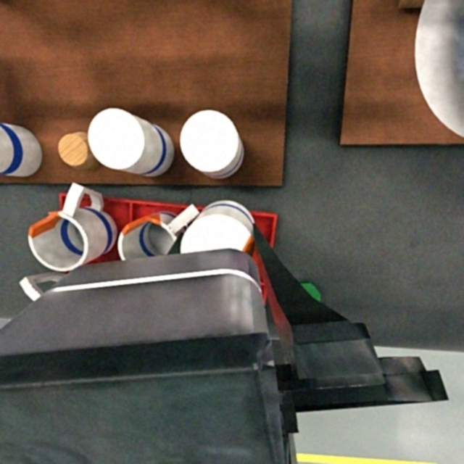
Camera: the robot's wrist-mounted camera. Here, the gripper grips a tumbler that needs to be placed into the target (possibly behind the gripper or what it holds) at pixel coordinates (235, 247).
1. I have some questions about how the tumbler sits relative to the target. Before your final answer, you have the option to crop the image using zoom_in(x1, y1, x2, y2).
zoom_in(100, 120, 340, 360)
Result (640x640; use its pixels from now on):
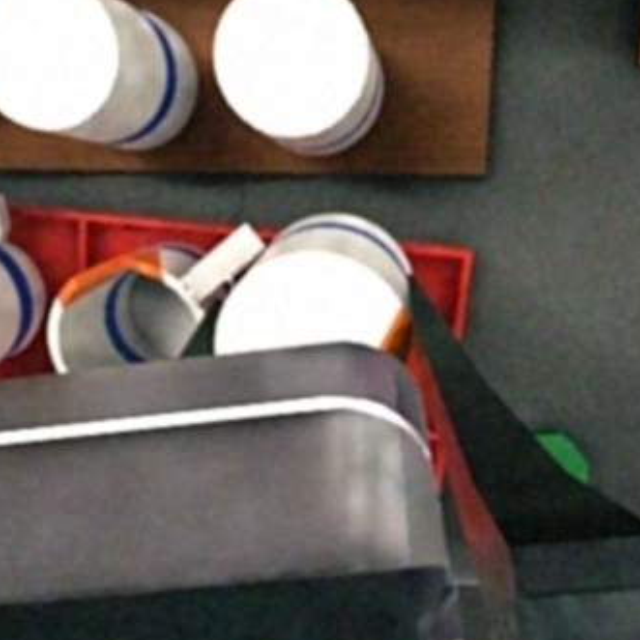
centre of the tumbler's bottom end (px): (334,294)
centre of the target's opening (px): (360,339)
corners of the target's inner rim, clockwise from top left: (276,238), (464,257), (441,434), (264,415)
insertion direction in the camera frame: [0.05, -0.21, 0.98]

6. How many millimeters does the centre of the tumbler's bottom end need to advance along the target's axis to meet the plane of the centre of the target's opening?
Hard to tell from this far: about 27 to 53 mm. A closer look would help.
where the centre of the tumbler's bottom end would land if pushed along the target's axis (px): (343,269)

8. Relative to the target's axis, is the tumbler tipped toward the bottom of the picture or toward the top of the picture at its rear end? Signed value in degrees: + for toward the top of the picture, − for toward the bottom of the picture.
1

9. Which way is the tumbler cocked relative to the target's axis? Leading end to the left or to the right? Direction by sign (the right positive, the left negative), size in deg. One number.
0

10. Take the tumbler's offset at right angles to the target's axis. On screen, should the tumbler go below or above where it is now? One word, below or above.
below

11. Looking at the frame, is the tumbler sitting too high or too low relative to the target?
Too high

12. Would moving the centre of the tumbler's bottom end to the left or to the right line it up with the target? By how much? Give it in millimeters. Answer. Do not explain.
7.0 mm right

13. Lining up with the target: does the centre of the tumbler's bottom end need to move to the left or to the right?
right
